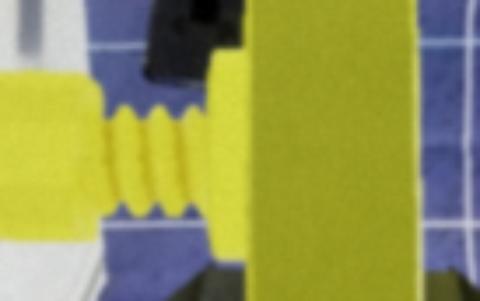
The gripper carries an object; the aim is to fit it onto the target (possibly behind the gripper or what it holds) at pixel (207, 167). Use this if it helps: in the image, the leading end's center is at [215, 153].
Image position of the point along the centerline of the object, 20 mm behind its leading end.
[317, 153]
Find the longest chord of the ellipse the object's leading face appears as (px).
211
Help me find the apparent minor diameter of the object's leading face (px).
20
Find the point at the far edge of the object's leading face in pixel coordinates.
[224, 154]
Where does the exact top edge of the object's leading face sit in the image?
[215, 49]
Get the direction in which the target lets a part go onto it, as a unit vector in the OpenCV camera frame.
[-1.00, -0.01, 0.07]
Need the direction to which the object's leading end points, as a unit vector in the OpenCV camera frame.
[-1.00, 0.01, 0.10]
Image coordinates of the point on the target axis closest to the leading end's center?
[215, 167]
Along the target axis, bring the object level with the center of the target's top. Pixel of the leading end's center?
[206, 153]
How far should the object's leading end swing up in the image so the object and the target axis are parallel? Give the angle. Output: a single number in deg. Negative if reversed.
+1
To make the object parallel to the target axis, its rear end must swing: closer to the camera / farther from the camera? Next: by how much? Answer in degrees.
2 degrees farther
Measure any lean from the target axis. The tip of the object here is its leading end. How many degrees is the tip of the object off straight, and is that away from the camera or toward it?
2°, away from the camera
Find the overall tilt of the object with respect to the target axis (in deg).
2
